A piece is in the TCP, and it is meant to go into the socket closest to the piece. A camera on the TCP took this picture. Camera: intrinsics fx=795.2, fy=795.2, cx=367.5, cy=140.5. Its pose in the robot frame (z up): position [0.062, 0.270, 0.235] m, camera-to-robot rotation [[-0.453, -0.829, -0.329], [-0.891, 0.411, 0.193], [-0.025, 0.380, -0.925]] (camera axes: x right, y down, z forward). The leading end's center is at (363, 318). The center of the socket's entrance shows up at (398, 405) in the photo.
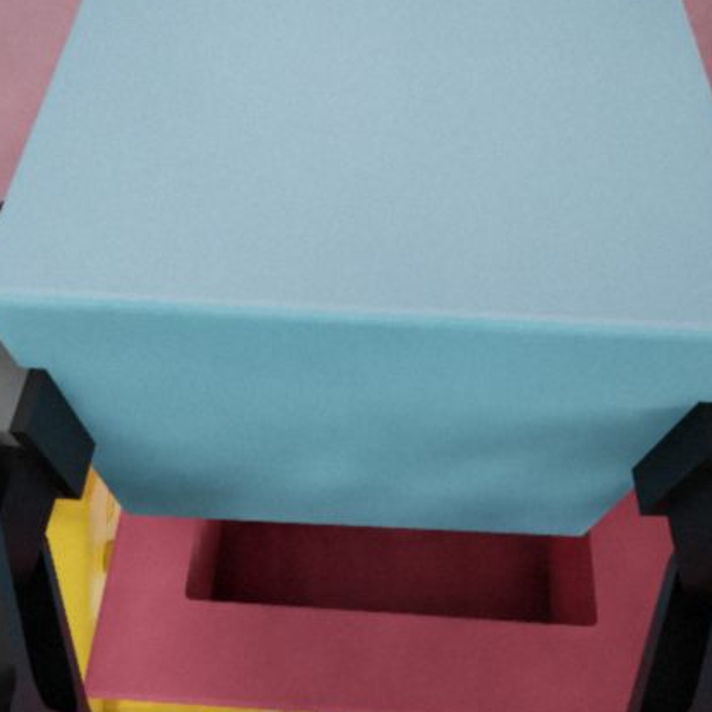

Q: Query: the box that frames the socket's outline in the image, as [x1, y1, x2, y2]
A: [183, 234, 598, 627]

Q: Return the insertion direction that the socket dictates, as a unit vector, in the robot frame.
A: [-0.72, 0.43, -0.54]

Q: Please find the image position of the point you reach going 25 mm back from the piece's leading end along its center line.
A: (370, 245)

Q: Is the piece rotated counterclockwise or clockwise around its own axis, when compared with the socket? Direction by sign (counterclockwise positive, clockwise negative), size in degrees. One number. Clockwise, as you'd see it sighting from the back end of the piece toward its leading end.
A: 1

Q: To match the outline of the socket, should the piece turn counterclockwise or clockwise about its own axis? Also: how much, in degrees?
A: 1° clockwise

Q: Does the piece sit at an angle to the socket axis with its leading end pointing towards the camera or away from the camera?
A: Towards

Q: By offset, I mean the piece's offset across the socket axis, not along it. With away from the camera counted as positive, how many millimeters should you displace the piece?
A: -6.2 mm

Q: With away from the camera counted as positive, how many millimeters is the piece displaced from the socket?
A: 6.2 mm

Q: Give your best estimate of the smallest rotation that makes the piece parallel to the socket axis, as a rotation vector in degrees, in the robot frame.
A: [-2, -4, 0]

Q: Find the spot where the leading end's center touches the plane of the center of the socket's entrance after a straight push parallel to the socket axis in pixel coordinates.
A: (358, 368)

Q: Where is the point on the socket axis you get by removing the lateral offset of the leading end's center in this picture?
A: (409, 360)

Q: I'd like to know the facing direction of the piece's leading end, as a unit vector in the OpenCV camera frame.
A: [-0.05, 0.63, 0.78]

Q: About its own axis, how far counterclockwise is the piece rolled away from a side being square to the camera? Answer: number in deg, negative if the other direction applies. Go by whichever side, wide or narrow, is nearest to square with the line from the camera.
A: 3

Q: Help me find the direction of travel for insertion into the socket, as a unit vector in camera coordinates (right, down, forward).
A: [-0.04, 0.57, 0.82]
